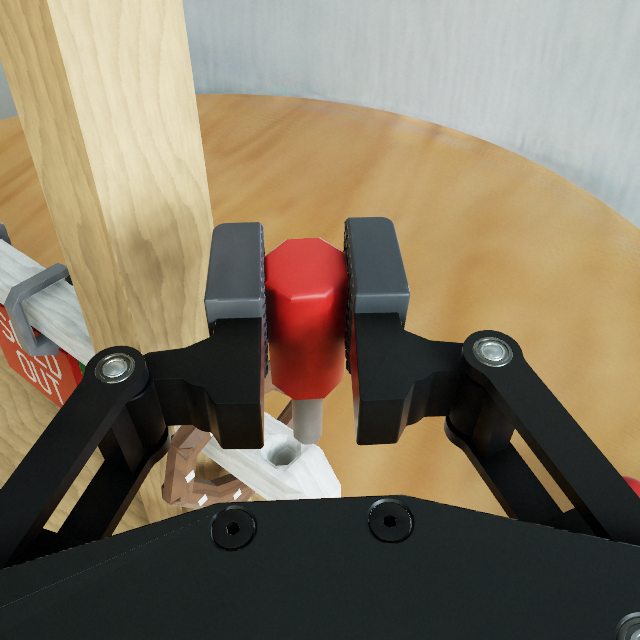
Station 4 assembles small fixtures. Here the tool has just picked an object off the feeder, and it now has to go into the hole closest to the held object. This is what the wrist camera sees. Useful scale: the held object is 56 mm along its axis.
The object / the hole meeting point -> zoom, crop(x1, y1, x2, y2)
crop(210, 300, 460, 550)
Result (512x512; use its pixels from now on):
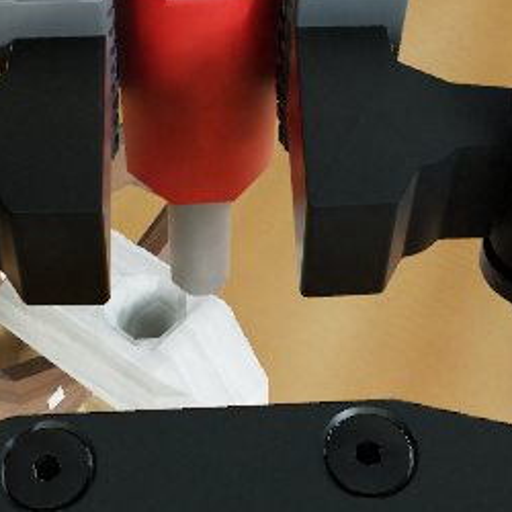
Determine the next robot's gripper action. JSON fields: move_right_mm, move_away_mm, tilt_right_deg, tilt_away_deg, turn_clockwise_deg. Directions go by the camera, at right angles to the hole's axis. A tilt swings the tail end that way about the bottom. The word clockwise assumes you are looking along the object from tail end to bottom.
{"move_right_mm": -6.1, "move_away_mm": 8.0, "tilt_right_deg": 0, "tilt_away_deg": 11, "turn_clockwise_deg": 0}
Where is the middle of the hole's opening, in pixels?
(145,307)
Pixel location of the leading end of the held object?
(199,286)
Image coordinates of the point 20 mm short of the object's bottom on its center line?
(198,186)
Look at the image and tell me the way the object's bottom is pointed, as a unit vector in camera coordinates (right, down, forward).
[-0.01, 0.61, 0.79]
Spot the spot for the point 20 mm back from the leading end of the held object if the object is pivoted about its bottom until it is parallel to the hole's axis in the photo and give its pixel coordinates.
(194,153)
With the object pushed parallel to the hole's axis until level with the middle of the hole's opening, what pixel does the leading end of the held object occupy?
(202,360)
